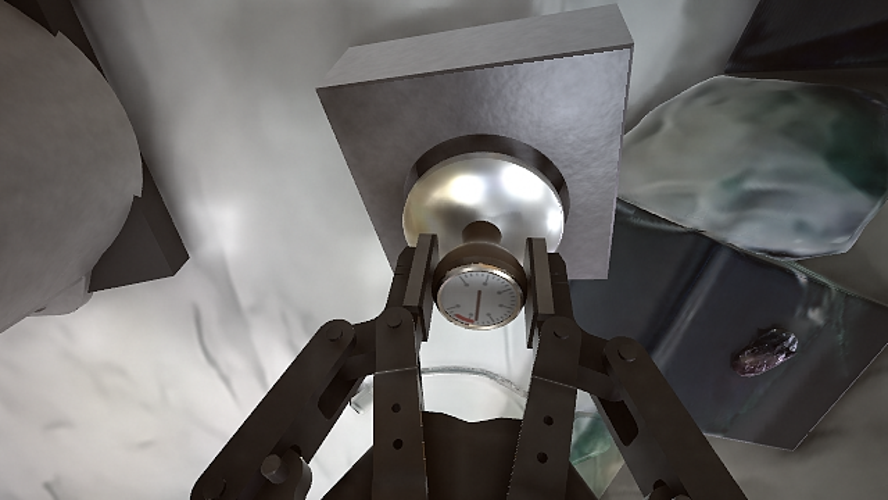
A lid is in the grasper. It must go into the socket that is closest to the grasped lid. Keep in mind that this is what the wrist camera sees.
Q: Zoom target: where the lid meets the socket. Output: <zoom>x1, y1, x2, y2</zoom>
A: <zoom>300, 50, 580, 330</zoom>
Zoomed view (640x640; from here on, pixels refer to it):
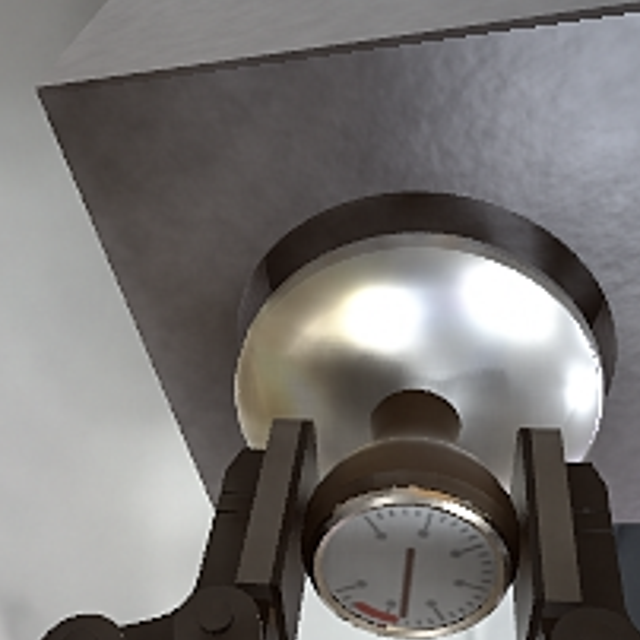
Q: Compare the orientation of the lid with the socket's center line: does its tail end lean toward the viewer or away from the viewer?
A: toward
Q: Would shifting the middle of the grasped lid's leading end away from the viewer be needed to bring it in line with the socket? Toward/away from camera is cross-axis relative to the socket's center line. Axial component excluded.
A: no
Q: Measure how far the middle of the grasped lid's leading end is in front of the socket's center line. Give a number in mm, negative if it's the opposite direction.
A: -3.9
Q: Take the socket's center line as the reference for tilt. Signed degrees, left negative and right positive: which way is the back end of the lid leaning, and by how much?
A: +3°
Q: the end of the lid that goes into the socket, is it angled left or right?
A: left
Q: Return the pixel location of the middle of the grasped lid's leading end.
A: (416, 401)
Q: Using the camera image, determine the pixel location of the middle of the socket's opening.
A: (420, 360)
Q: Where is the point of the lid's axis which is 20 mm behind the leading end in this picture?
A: (413, 463)
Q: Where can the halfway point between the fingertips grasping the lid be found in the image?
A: (412, 483)
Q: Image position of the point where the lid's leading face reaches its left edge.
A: (237, 382)
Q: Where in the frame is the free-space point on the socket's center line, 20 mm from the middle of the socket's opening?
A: (411, 428)
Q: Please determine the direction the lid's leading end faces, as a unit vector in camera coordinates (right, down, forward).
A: [0.10, -0.62, 0.78]
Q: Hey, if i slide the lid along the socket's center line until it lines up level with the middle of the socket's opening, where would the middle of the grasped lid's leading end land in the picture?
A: (419, 375)
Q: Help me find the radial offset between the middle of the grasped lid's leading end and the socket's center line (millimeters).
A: 3.9
